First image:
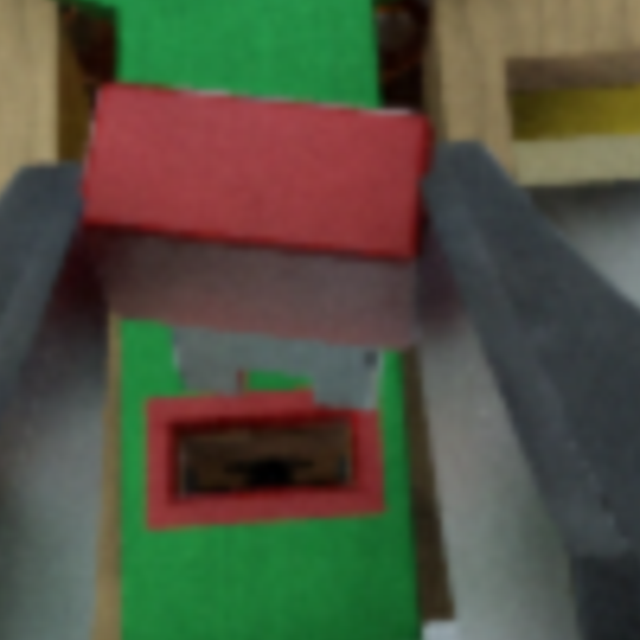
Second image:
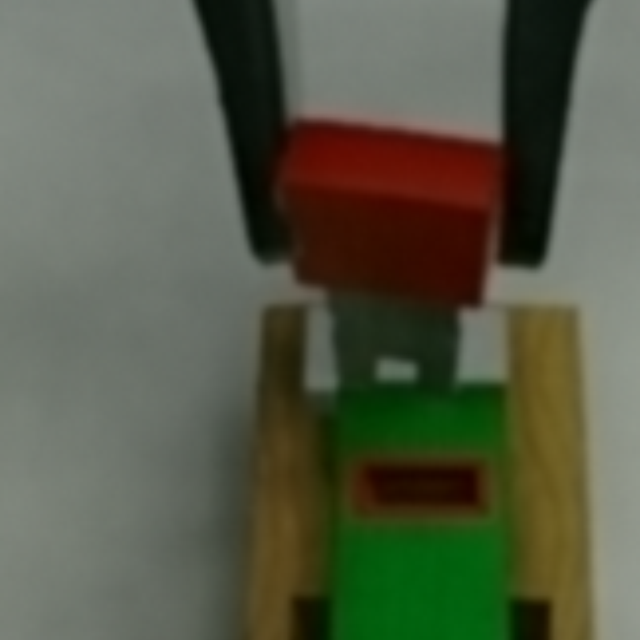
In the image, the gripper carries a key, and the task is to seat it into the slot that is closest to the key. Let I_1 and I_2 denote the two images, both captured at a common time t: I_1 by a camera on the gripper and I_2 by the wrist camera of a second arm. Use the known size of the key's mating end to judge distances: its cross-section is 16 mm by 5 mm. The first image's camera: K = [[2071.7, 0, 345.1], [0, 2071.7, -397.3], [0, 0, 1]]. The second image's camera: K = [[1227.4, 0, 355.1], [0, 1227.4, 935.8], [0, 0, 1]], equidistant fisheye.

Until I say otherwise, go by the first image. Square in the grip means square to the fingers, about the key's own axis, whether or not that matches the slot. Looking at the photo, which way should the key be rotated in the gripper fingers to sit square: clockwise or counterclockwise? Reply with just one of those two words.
counterclockwise

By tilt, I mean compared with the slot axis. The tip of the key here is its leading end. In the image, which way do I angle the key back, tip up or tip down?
Tip up

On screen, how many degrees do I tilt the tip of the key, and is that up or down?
3°, up

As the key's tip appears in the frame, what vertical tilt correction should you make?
Tip tilted up

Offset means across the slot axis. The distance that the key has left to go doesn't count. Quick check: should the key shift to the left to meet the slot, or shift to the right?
It should shift to the left.

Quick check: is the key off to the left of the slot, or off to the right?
It's off to the right.

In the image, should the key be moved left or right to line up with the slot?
Left

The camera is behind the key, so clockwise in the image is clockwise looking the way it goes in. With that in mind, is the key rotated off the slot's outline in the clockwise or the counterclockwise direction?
It's rotated off in the clockwise direction.

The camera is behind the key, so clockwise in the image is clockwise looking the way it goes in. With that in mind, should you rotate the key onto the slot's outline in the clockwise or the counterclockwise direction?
Rotate it in the counterclockwise direction.

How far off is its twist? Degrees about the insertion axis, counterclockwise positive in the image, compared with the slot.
-10
